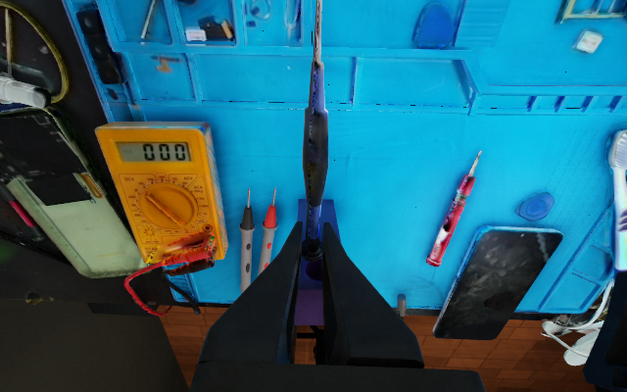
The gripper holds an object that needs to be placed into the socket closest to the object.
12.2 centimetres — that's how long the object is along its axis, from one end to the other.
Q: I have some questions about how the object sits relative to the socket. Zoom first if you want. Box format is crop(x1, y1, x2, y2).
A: crop(240, 150, 380, 290)
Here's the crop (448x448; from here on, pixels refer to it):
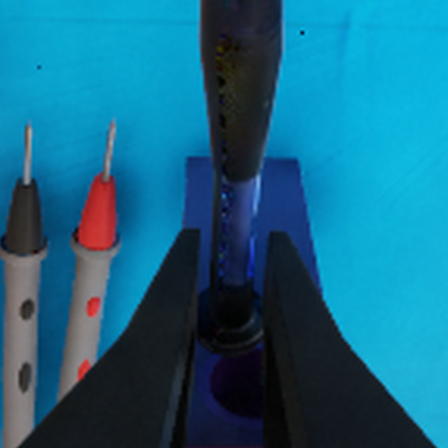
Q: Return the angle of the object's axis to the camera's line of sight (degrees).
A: 37
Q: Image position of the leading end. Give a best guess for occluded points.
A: (229, 327)
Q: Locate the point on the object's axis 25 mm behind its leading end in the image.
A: (233, 229)
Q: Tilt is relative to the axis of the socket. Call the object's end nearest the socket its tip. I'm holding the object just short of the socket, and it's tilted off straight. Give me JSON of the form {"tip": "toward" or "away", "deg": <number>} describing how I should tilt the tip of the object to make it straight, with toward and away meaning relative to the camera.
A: {"tip": "toward", "deg": 11}
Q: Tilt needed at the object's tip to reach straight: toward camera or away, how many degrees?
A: Toward, 11°
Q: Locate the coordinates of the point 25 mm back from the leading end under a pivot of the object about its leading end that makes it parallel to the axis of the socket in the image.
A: (233, 210)
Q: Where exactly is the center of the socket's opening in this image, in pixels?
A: (254, 381)
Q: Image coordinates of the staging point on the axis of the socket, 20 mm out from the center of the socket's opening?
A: (259, 296)
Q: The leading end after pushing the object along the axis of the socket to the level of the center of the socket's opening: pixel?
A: (227, 374)
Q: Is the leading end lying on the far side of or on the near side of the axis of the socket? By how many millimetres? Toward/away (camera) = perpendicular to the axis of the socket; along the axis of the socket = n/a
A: 2 mm to the far side
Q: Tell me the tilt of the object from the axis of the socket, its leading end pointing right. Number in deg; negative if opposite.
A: 0
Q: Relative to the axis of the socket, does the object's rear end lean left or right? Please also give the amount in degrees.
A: 0°
